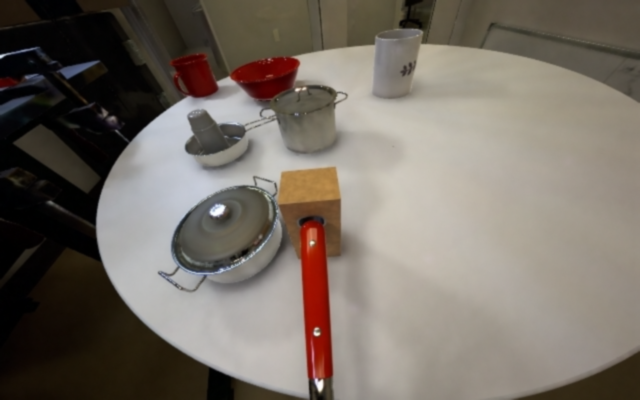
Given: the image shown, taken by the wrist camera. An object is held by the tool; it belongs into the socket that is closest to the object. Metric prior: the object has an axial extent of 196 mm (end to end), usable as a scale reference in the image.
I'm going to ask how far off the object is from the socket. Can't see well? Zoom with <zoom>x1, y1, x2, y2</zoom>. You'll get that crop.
<zoom>250, 180, 400, 330</zoom>
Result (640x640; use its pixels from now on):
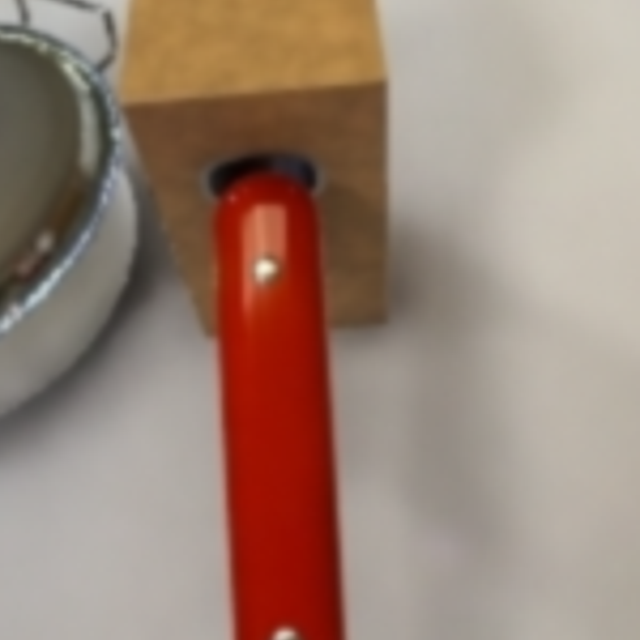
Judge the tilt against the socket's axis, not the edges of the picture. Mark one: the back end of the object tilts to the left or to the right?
right
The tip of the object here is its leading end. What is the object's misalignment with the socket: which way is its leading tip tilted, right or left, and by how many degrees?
Left, 2 degrees
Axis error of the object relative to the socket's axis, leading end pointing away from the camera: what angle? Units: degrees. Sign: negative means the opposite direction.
-14
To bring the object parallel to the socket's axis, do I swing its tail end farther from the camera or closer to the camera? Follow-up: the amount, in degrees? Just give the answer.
14° closer
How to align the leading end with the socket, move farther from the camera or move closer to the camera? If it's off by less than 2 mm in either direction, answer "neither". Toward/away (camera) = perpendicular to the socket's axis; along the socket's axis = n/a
farther
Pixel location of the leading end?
(264, 175)
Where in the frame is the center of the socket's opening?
(262, 181)
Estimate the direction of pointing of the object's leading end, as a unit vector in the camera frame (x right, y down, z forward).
[-0.07, -0.88, 0.46]
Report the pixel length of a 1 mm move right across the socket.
5.7
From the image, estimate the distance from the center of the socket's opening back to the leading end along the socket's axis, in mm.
1
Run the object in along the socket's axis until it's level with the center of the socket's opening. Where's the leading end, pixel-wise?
(264, 168)
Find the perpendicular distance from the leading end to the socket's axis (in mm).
4
